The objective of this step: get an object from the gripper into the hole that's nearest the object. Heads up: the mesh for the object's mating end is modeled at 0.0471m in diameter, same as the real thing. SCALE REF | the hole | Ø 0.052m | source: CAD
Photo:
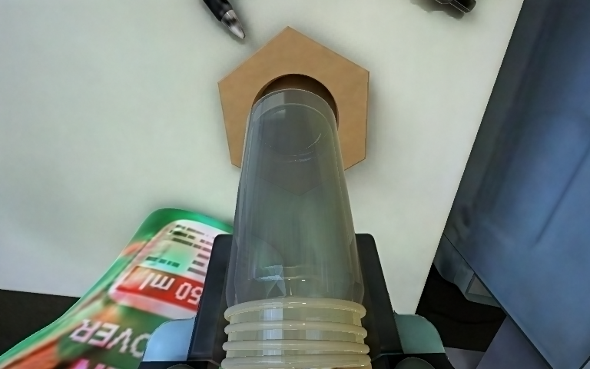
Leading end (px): [291, 124]
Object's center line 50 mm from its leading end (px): [292, 204]
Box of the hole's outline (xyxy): [250, 73, 339, 164]
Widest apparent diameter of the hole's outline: 91 px
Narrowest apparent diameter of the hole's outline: 88 px
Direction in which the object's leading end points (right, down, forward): [-0.02, -0.82, 0.58]

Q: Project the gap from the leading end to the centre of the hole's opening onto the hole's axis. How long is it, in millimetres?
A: Unclear when looking along the axis: roughly 6 to 23 mm. A side view would settle it.
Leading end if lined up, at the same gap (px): [292, 125]
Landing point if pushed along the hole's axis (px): [293, 121]

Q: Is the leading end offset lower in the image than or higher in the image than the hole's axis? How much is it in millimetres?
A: Higher, 0.4 mm

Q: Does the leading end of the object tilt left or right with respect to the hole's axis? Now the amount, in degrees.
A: Left, 5°

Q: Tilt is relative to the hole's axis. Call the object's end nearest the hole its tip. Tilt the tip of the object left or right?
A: Right

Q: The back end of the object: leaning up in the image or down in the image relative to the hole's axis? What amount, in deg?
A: Down, 32°

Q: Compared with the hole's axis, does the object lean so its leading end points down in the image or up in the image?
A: Up
